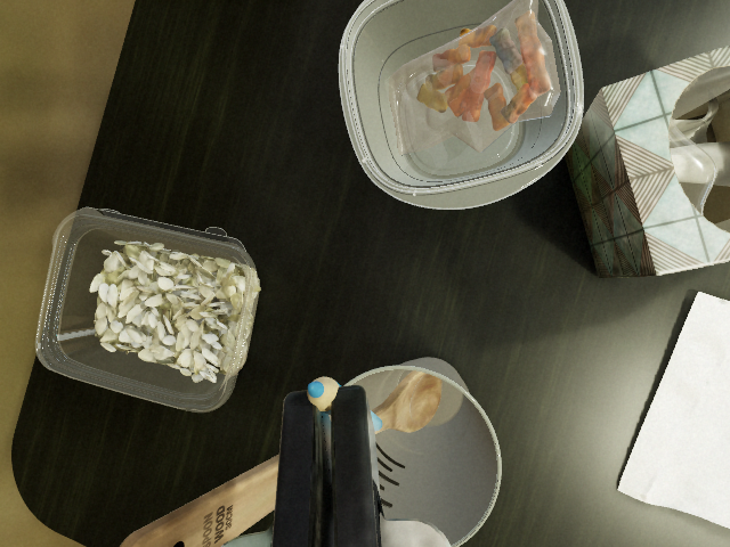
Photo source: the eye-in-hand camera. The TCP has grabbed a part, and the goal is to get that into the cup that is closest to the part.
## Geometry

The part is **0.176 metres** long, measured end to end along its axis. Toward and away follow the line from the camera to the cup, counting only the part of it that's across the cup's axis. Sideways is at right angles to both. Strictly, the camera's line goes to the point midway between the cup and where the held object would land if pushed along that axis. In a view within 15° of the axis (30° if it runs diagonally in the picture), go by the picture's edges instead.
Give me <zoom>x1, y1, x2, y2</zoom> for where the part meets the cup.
<zoom>180, 117, 610, 547</zoom>
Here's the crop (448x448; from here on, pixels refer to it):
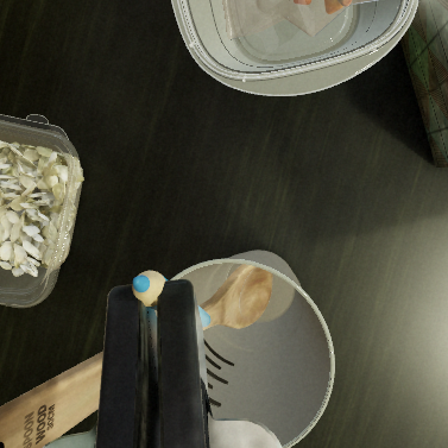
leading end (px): (203, 319)
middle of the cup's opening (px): (232, 359)
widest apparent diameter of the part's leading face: 15 px
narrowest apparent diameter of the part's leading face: 14 px
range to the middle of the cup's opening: 27.7 cm
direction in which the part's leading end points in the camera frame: [0.09, 0.32, 0.94]
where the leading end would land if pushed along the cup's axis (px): (205, 317)
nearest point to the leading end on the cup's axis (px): (231, 362)

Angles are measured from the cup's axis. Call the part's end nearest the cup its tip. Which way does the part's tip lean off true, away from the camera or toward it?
Away

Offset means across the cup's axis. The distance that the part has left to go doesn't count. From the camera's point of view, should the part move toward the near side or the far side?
Toward the far side.

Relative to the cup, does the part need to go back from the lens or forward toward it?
Back from the lens, 12.1 mm.
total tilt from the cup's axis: 19°
